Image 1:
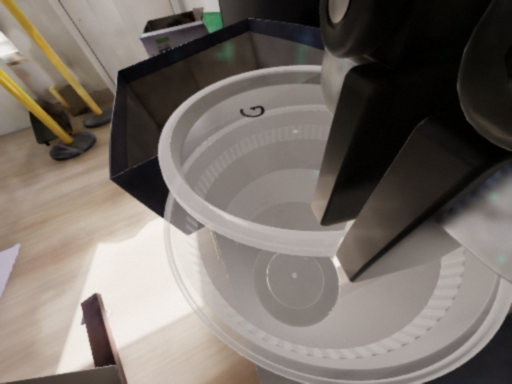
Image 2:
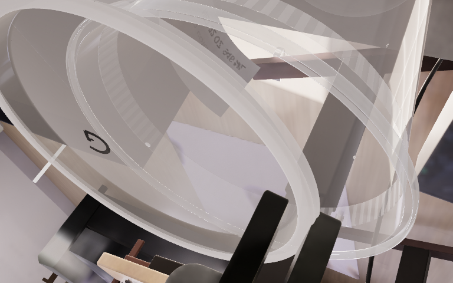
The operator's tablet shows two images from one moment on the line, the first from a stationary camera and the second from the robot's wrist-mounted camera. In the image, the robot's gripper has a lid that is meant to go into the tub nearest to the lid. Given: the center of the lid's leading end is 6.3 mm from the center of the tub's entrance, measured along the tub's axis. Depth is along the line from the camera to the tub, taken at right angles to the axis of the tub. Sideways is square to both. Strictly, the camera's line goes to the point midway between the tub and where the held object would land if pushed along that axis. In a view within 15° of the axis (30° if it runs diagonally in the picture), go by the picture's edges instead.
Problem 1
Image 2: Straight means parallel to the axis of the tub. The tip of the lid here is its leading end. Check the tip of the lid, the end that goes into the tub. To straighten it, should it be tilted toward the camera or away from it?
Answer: Toward the camera

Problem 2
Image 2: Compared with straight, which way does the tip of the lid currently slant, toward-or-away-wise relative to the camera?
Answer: Away from the camera

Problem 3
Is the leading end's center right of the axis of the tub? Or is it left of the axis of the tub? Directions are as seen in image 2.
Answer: Left

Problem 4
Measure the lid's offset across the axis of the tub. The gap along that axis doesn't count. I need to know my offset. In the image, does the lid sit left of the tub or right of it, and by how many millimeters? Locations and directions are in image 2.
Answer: Left of it, 23.3 mm
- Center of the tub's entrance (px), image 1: (307, 179)
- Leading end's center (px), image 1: (295, 132)
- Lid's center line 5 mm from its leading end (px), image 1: (296, 122)
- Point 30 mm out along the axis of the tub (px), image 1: (316, 106)
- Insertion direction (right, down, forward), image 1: [0.13, 0.62, 0.77]
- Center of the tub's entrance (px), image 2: (222, 162)
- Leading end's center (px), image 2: (148, 143)
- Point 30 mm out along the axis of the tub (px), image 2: (174, 242)
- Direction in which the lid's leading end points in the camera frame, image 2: [0.44, -0.72, 0.54]
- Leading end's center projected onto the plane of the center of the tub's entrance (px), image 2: (159, 129)
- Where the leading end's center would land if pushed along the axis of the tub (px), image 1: (295, 143)
